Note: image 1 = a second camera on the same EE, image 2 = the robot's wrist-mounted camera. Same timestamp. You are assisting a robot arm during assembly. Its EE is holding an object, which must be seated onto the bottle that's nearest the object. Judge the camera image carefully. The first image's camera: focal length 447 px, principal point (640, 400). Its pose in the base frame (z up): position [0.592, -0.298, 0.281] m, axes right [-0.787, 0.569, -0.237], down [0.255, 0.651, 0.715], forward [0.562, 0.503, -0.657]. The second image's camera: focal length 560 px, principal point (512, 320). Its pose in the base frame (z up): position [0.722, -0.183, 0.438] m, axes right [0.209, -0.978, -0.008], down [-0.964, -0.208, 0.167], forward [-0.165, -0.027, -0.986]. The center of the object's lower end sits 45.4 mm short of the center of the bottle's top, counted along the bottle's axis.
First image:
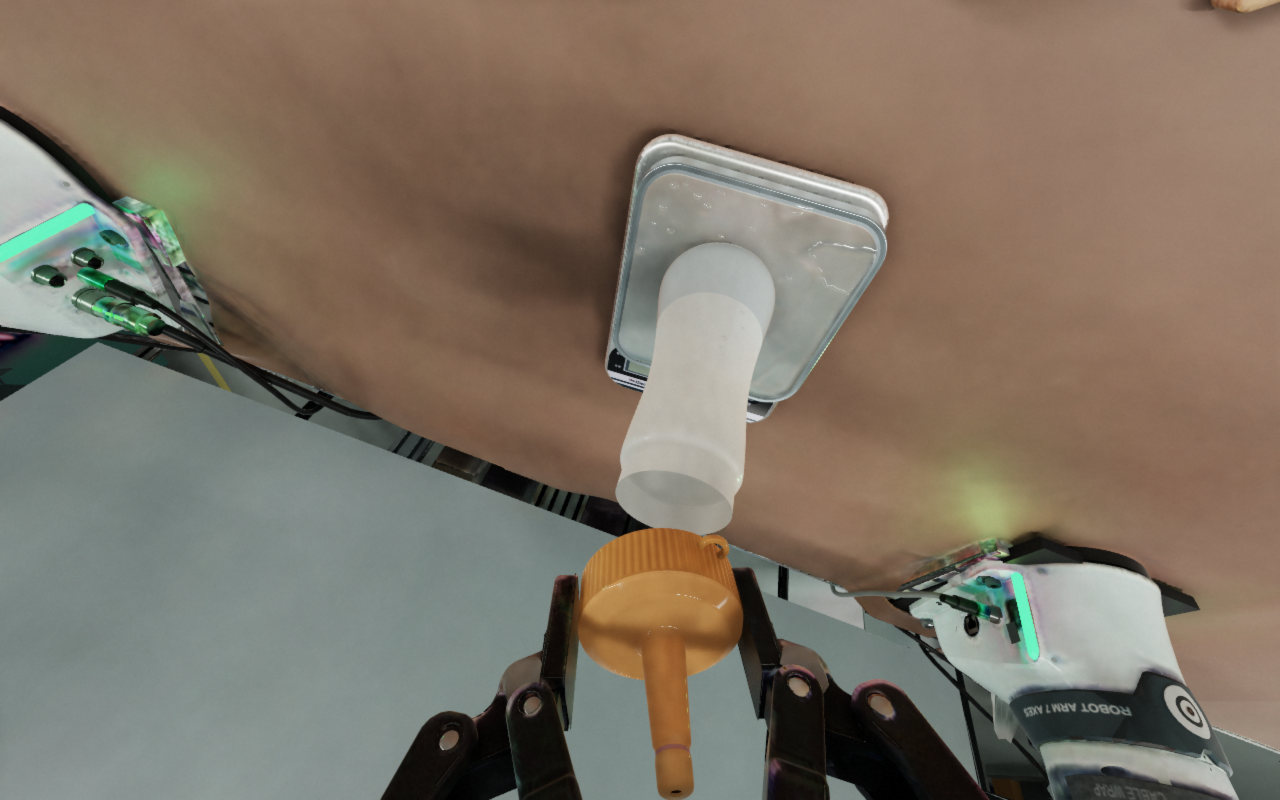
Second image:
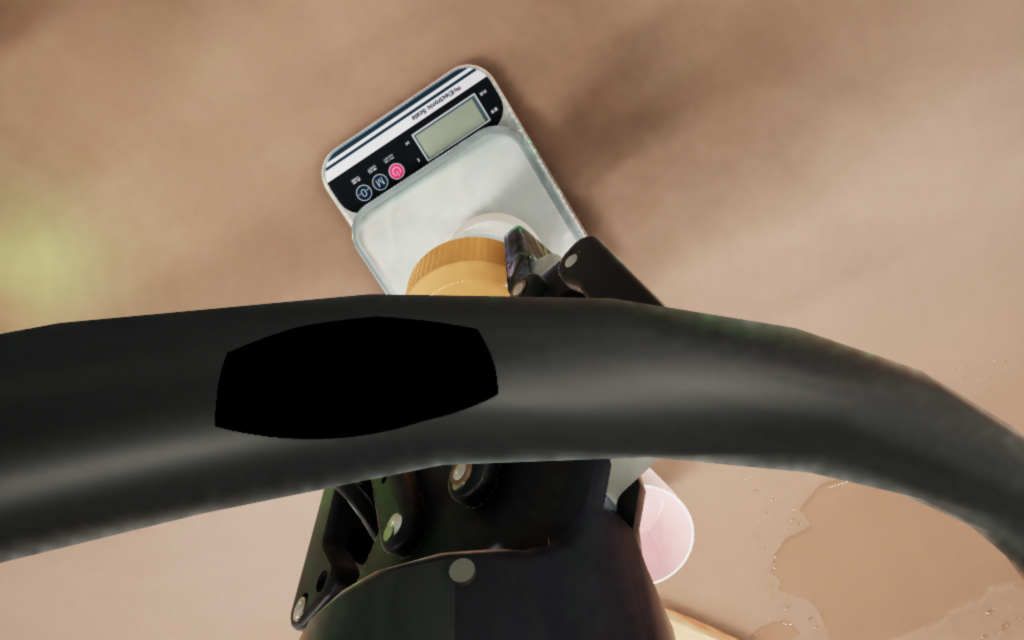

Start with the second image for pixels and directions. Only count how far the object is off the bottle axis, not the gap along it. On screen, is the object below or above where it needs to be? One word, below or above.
below
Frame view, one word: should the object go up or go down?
up
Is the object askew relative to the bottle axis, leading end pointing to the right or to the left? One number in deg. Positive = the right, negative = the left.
-2
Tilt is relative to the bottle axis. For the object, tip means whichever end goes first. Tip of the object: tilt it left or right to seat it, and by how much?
Right by 2°
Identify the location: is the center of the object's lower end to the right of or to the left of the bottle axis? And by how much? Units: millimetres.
Left, 0.4 mm
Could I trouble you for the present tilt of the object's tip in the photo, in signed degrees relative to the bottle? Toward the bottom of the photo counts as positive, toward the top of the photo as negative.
-25°
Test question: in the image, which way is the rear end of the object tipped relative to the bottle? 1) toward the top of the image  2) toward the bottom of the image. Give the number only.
2
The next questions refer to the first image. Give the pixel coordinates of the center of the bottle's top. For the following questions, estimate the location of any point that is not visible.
(677, 477)
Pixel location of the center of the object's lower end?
(657, 584)
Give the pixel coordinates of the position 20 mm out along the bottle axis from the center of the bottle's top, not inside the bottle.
(668, 520)
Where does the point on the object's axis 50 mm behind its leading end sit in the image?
(672, 748)
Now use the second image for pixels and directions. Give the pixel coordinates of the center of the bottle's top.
(484, 283)
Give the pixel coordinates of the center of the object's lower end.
(476, 298)
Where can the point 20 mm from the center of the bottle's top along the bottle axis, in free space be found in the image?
(481, 288)
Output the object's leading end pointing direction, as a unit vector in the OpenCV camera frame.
[-0.03, -0.57, 0.82]
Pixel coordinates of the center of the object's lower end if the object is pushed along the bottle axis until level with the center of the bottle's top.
(483, 286)
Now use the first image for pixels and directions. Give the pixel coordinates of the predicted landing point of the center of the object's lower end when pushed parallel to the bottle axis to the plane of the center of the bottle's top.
(680, 477)
